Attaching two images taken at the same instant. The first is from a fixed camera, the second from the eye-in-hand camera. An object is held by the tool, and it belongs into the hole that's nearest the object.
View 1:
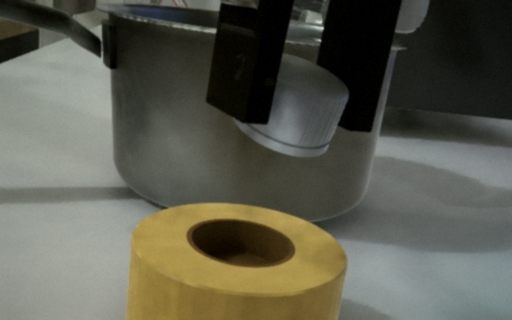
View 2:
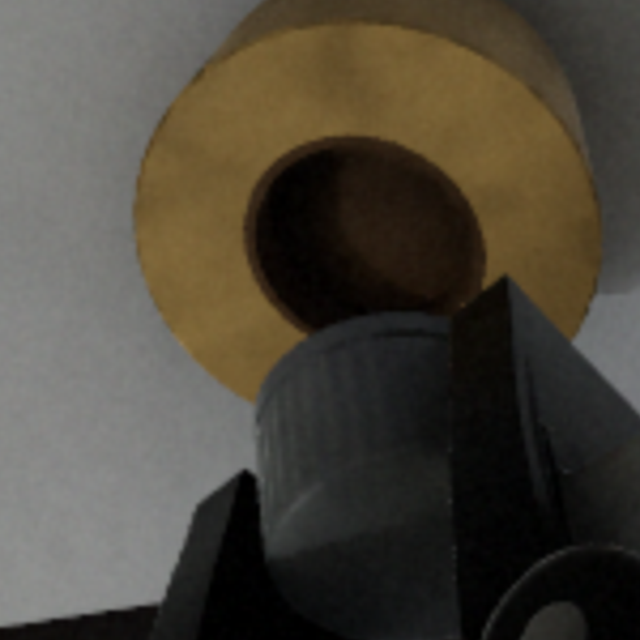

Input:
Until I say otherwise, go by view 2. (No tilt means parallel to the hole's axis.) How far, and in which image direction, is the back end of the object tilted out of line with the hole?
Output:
15° to the right

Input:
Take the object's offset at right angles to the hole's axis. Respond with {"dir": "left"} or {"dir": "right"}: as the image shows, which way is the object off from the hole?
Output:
{"dir": "right"}

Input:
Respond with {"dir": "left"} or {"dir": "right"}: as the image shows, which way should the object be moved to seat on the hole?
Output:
{"dir": "left"}

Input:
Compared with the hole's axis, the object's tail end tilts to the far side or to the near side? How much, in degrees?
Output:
Far side, 9 deg
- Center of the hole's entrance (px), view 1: (240, 241)
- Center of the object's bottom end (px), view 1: (280, 127)
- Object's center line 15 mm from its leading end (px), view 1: (298, 77)
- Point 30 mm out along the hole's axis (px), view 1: (253, 141)
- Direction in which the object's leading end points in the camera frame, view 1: [-0.30, 0.83, 0.47]
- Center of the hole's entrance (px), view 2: (364, 252)
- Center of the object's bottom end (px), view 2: (394, 418)
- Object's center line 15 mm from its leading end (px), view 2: (419, 544)
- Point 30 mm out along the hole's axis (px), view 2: (333, 384)
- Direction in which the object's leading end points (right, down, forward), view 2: [-0.16, -0.61, 0.78]
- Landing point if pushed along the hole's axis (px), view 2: (416, 255)
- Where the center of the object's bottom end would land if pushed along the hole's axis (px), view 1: (263, 245)

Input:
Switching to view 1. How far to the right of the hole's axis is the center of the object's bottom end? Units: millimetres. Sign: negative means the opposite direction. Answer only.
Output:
6.7
